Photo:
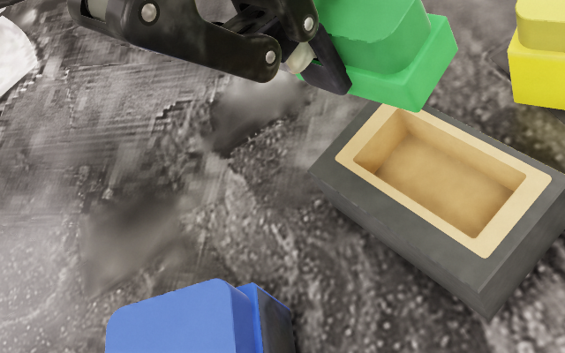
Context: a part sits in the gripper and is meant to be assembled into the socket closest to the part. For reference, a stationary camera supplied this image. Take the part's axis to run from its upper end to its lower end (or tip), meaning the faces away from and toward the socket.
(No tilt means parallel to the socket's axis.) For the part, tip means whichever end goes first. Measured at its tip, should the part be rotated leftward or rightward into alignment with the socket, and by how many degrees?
Leftward, 4°

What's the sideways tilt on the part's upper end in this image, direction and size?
Left, 4°

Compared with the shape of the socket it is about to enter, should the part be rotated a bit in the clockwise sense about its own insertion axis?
Yes

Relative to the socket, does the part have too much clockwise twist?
No.

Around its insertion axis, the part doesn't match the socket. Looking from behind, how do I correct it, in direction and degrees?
Clockwise by 9°

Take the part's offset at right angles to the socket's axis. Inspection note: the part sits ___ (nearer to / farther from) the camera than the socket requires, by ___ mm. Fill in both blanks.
Farther from, 39.7 mm

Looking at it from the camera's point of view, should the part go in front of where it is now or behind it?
front

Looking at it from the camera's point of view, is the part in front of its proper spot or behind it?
behind

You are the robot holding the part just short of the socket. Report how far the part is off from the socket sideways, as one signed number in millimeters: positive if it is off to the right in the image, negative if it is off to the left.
-6.7 mm

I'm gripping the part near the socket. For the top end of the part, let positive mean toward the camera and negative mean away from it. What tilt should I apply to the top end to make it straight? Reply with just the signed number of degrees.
2

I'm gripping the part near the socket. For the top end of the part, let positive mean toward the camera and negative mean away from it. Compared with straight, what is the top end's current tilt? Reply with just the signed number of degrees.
-2

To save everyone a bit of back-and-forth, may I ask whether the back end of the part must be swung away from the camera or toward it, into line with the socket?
Toward
